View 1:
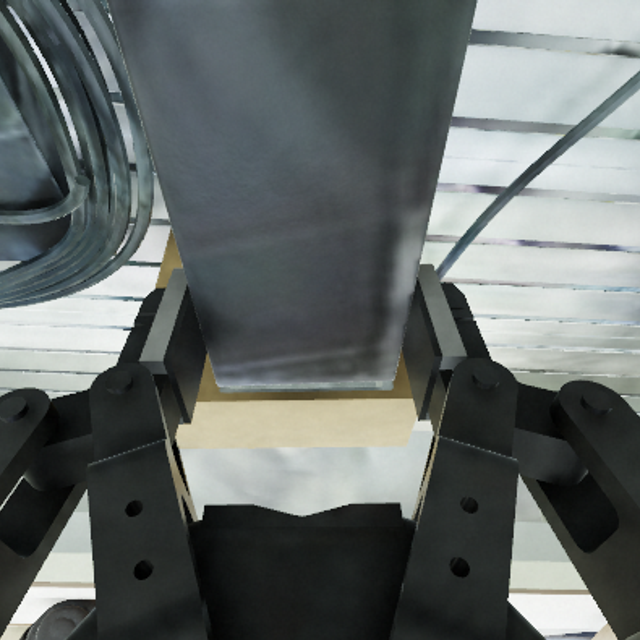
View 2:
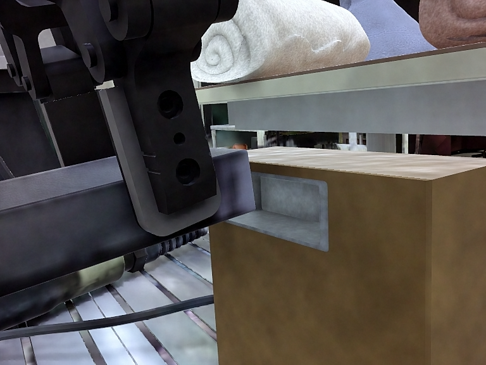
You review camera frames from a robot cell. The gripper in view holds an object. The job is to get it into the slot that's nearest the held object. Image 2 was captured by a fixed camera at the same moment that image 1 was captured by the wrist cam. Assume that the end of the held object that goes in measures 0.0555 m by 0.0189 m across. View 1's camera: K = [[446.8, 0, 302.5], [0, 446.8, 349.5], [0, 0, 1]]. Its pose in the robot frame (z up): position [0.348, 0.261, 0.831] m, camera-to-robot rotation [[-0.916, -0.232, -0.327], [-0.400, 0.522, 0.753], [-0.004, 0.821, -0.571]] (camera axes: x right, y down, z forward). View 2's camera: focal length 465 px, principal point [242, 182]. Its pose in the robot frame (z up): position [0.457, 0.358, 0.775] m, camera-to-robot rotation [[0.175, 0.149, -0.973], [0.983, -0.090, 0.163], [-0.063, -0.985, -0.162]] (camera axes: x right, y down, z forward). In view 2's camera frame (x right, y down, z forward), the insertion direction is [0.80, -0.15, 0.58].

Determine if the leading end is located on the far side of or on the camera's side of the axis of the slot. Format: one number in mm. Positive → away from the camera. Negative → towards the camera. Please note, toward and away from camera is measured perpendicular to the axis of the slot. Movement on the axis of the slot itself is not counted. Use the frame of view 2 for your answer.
-2.2

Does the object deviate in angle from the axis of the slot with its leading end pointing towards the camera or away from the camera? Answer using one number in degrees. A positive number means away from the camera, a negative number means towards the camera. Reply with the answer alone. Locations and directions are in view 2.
-0.9

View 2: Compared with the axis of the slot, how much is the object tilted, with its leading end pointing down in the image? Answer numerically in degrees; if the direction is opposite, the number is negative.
-5.7

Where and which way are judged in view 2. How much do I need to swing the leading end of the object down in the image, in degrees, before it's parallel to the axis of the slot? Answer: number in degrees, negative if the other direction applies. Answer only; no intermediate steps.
+5.7
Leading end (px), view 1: [305, 361]
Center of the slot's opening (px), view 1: [306, 364]
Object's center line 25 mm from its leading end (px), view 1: [300, 304]
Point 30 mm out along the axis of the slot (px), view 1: [301, 315]
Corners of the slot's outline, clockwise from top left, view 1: [234, 344], [378, 341], [383, 386], [229, 389]
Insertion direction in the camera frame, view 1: [0.05, 0.57, 0.82]
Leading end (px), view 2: [203, 173]
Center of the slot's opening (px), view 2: [264, 203]
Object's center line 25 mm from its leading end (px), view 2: [136, 192]
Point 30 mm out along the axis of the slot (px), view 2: [195, 219]
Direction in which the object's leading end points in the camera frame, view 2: [0.79, -0.25, 0.57]
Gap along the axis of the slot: 24.8 mm
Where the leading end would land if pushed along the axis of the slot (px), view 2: [260, 164]
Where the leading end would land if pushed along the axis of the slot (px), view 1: [308, 398]
